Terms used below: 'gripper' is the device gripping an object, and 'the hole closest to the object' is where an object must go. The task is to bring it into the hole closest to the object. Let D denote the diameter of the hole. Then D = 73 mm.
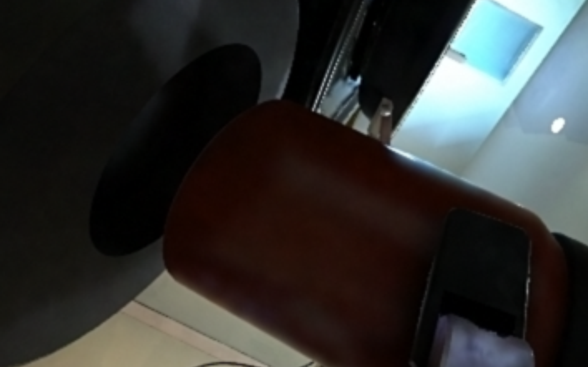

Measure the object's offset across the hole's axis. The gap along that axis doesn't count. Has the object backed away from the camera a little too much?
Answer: Yes
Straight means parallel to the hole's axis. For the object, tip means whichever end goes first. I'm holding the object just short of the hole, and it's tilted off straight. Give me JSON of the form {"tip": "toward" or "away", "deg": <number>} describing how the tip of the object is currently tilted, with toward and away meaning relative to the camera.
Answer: {"tip": "away", "deg": 11}
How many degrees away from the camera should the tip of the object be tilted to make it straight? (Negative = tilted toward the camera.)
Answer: -11°
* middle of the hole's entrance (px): (196, 147)
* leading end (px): (241, 184)
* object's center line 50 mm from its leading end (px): (360, 244)
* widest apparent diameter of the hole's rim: 253 px
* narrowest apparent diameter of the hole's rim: 103 px
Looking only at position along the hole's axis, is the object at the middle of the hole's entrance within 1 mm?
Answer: no
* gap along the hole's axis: 13.3 mm
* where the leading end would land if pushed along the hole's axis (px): (208, 167)
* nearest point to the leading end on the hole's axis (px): (234, 166)
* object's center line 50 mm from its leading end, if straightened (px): (360, 244)
